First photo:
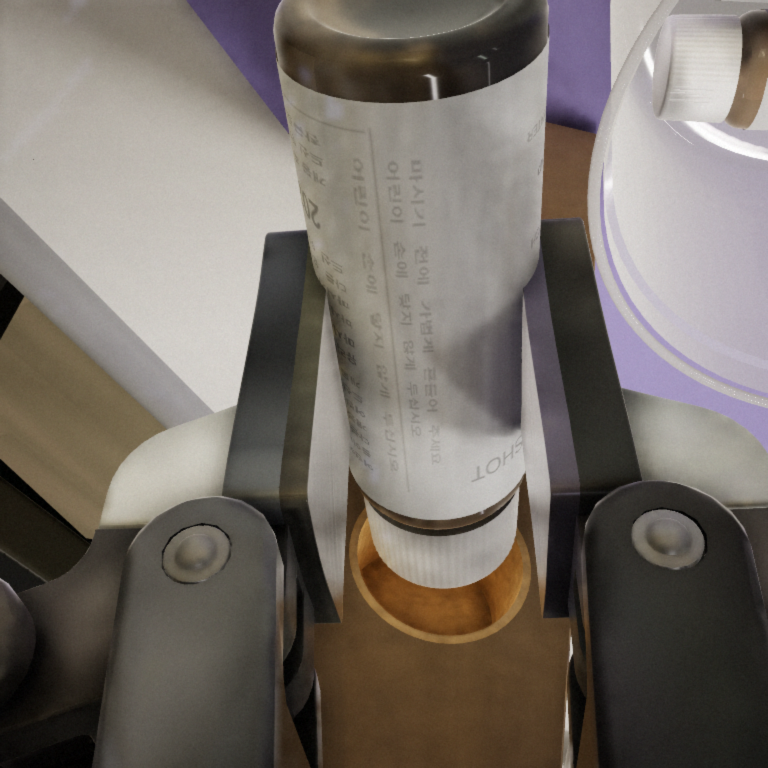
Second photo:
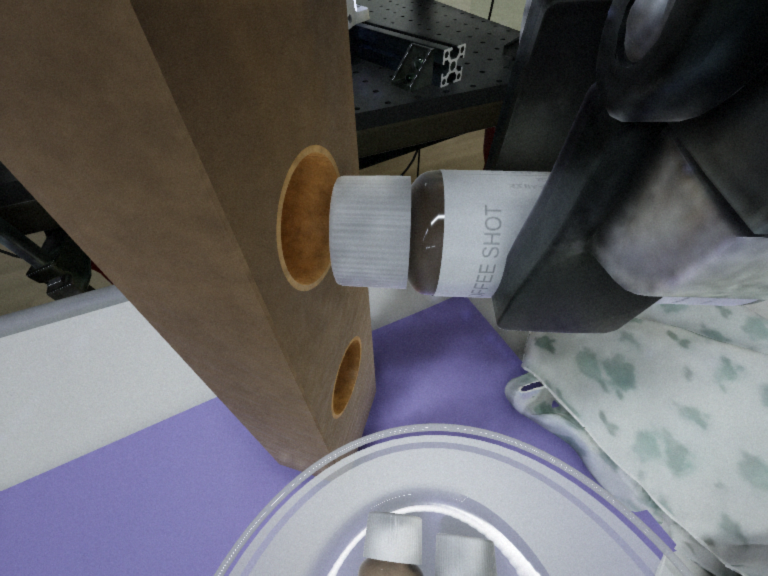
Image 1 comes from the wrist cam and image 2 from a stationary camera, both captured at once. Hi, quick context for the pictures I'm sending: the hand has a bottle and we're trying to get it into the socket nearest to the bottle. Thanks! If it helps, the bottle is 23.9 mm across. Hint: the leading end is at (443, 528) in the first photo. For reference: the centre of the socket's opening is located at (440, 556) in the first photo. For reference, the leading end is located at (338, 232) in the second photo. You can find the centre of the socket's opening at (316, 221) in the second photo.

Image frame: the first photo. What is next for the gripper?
Swing the bottle's rear end 13° right, pivoting on its leading end. Move the bottle 1 mm right and 2 mm toward the camera. Then push it straight in.
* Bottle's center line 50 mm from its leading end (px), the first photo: (425, 254)
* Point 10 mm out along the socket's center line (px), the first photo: (454, 520)
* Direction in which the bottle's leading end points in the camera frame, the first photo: [0.09, 0.70, 0.71]
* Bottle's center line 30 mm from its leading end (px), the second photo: (492, 236)
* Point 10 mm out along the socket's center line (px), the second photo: (365, 229)
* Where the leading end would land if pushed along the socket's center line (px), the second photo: (319, 229)
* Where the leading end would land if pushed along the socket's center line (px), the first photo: (438, 542)

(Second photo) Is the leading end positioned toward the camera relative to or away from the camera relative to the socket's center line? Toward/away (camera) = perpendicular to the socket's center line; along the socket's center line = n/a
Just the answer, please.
Away

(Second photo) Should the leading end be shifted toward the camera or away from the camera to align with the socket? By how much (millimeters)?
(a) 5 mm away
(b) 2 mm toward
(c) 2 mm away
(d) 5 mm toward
b

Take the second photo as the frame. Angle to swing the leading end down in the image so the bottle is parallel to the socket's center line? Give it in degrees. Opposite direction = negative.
-7

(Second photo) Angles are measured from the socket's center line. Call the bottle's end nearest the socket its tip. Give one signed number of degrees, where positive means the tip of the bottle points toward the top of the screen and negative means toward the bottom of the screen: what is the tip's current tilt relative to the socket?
-7
